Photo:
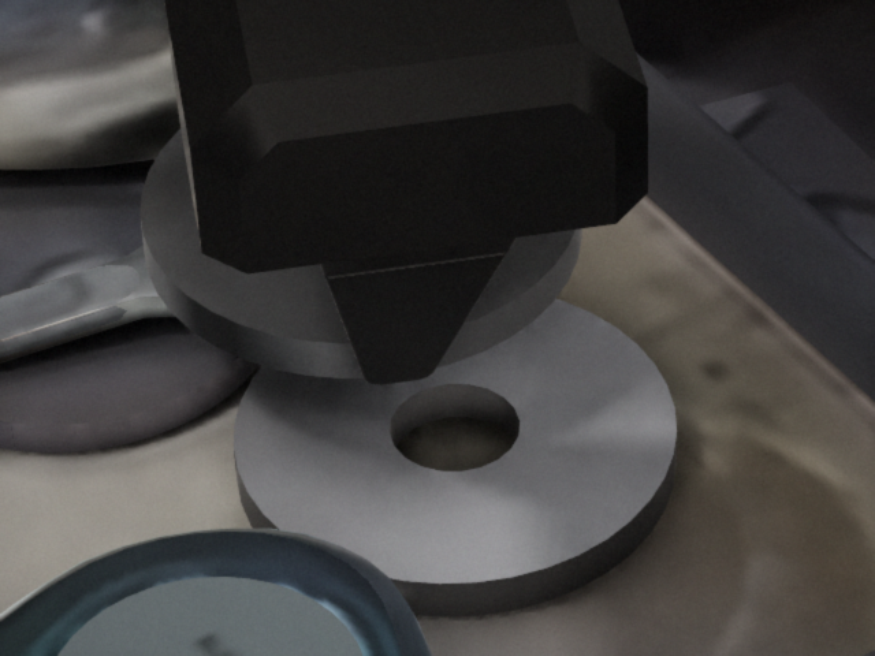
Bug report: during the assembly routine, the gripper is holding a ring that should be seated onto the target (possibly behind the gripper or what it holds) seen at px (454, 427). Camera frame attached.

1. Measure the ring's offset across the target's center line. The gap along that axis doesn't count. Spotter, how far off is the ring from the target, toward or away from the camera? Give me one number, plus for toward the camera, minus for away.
-27.3 mm
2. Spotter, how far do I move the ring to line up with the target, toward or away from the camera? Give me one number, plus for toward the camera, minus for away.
+27.3 mm
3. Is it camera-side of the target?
No.
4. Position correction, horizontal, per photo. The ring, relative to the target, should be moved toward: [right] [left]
Right
